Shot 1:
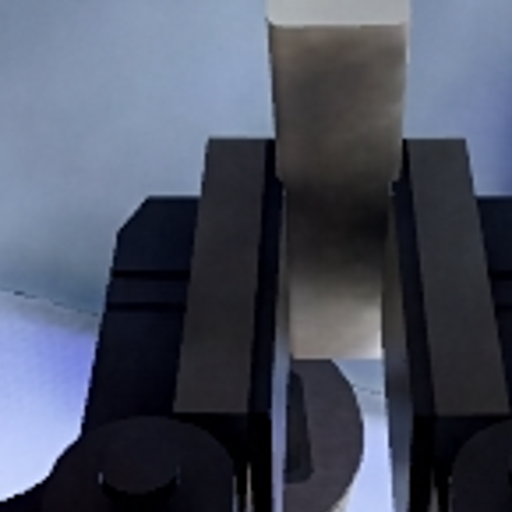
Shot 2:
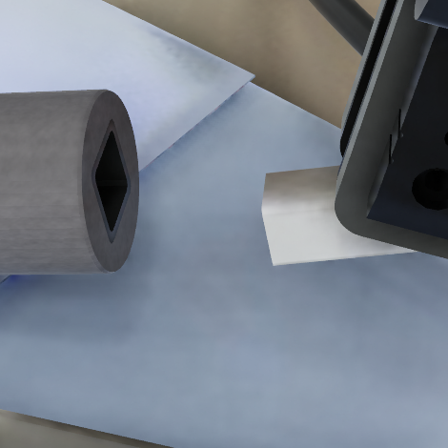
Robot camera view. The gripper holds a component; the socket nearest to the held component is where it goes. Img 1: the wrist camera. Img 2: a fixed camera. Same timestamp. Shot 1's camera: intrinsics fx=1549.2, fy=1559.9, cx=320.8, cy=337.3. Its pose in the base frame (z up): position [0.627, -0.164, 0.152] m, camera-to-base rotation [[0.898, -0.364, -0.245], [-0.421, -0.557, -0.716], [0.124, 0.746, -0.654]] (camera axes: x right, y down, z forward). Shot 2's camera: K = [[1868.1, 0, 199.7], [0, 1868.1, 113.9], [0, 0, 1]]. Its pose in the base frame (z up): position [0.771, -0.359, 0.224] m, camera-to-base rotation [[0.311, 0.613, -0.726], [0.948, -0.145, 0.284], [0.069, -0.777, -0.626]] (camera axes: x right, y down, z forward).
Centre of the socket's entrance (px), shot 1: (247, 428)
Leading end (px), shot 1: (338, 313)
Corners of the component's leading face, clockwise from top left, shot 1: (288, 270), (385, 268), (388, 358), (289, 359)
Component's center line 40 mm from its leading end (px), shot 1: (337, 84)
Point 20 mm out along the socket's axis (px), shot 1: (260, 351)
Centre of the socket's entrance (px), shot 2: (111, 181)
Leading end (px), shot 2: (269, 219)
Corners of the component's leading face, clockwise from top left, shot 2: (266, 170), (278, 227), (273, 268), (261, 209)
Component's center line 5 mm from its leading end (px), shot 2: (304, 215)
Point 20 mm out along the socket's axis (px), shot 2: (242, 178)
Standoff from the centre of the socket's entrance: 25.2 mm
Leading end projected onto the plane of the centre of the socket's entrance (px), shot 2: (101, 222)
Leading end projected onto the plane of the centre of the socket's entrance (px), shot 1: (312, 414)

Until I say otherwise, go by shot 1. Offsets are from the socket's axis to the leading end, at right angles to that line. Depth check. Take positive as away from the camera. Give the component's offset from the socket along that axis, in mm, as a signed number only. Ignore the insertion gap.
+3.4

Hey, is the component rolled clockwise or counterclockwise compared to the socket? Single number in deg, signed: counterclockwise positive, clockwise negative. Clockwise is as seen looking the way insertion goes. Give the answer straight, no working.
-6

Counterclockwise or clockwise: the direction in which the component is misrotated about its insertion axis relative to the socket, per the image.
clockwise

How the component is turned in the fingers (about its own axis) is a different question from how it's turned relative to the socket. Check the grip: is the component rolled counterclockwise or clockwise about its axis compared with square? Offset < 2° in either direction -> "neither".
neither

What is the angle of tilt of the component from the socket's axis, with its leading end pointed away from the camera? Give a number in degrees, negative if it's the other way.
+2

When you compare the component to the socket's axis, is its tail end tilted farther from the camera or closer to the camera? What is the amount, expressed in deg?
Closer, 2°

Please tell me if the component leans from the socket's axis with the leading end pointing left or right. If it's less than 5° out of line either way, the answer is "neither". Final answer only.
Right

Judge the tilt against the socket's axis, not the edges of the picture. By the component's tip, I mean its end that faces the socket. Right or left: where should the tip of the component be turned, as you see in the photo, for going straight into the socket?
left

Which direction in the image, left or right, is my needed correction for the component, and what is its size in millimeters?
Left, 7.0 mm

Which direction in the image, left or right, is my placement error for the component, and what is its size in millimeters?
Right, 7.0 mm

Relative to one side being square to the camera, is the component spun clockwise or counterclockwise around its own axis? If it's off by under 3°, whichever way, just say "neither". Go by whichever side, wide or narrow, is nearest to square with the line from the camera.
neither

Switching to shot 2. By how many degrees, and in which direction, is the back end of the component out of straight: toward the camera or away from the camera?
5°, away from the camera

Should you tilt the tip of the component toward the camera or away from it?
away
